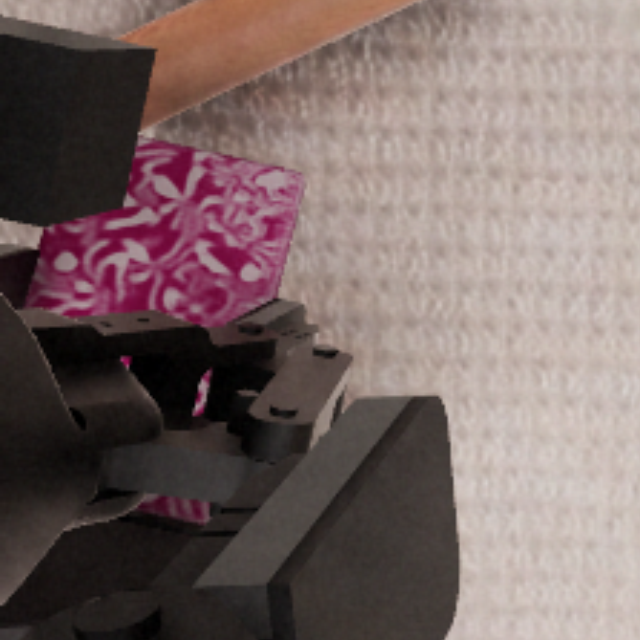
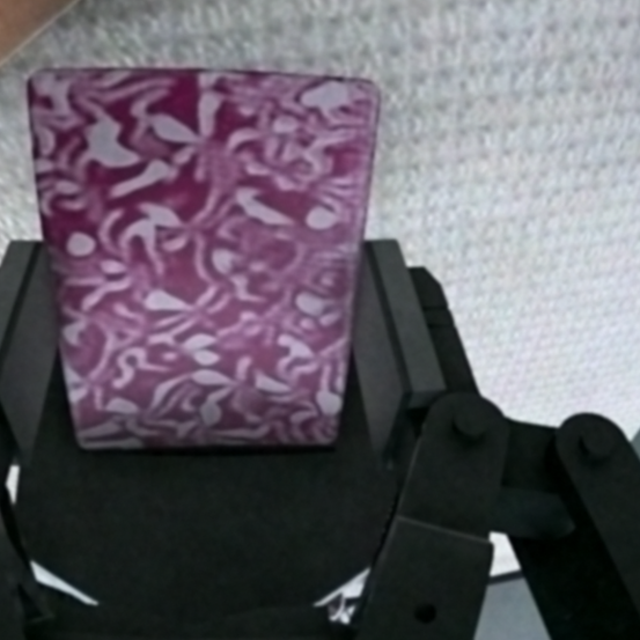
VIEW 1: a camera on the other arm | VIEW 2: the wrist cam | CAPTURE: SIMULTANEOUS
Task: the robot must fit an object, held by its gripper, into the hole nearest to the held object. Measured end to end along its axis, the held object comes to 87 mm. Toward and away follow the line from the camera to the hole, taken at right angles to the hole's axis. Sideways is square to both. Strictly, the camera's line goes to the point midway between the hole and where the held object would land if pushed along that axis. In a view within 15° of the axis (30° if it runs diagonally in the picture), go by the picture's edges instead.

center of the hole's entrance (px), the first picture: (95, 511)
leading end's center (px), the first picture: (97, 505)
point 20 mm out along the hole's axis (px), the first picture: (108, 434)
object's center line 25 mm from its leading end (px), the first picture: (125, 399)
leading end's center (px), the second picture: (208, 448)
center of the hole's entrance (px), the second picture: (207, 449)
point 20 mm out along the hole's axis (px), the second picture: (207, 414)
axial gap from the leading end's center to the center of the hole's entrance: 2 mm
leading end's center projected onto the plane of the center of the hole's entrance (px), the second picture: (208, 451)
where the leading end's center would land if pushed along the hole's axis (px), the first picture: (95, 513)
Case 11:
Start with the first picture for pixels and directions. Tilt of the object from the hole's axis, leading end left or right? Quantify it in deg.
5.5° left
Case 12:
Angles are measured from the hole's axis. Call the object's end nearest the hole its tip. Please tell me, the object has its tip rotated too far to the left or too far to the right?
Too far to the left.
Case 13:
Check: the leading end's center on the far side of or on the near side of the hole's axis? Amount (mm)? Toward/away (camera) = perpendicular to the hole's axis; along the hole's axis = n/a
1 mm to the near side
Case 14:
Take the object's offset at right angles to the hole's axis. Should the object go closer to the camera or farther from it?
Farther
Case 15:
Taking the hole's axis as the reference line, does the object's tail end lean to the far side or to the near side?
far side
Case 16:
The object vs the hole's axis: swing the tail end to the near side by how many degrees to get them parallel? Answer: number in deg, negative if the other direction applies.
19.7
